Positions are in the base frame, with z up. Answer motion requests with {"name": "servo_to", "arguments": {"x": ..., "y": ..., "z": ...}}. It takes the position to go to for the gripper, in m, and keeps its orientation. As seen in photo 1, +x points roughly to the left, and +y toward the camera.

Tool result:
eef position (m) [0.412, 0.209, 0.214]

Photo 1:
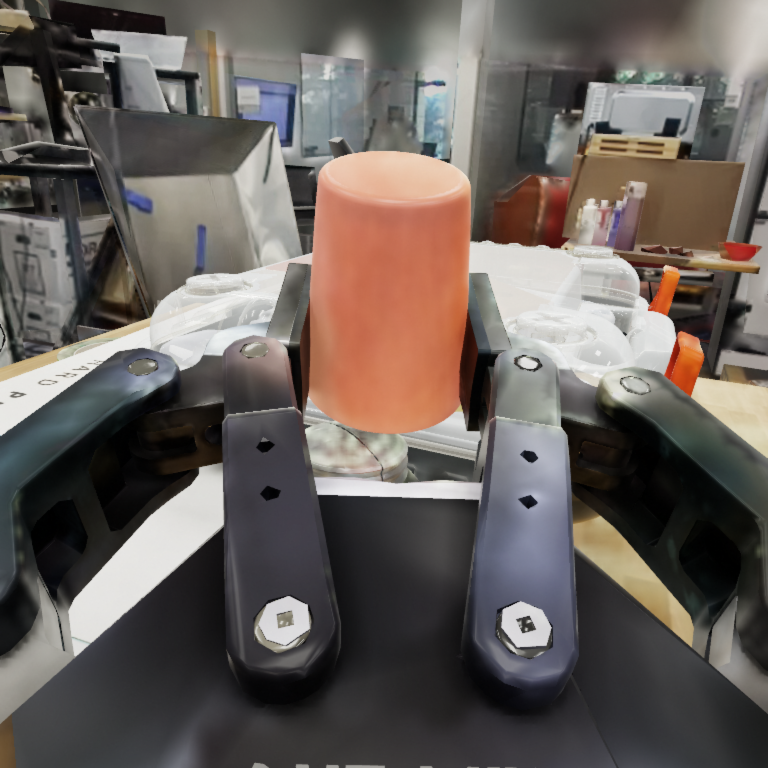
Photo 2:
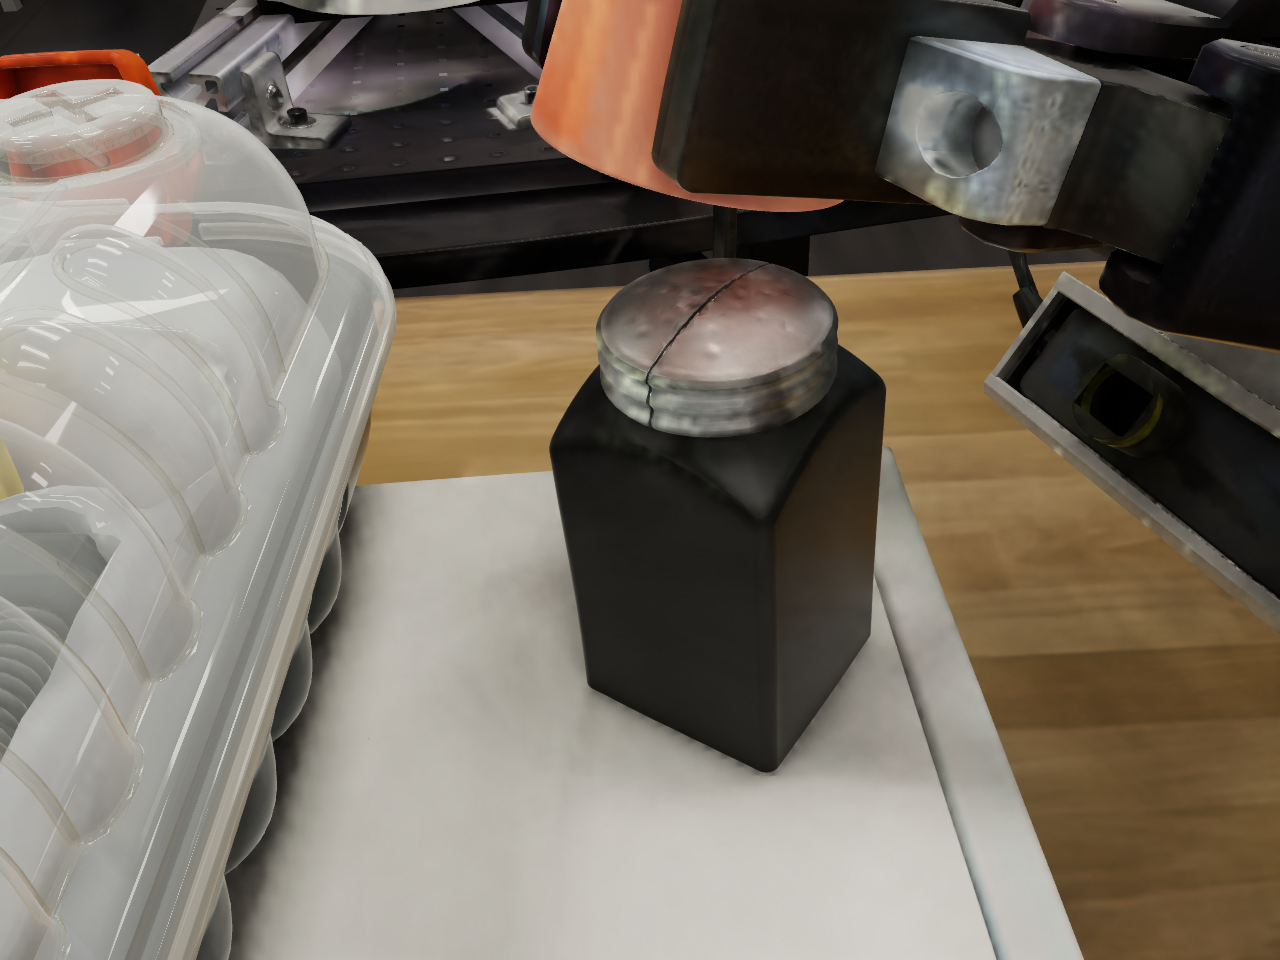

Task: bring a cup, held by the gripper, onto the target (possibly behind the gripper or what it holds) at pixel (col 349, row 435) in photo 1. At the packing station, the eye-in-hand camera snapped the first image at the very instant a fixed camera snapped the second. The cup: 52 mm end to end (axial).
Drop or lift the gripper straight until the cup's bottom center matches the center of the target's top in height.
{"name": "servo_to", "arguments": {"x": 0.412, "y": 0.209, "z": 0.198}}
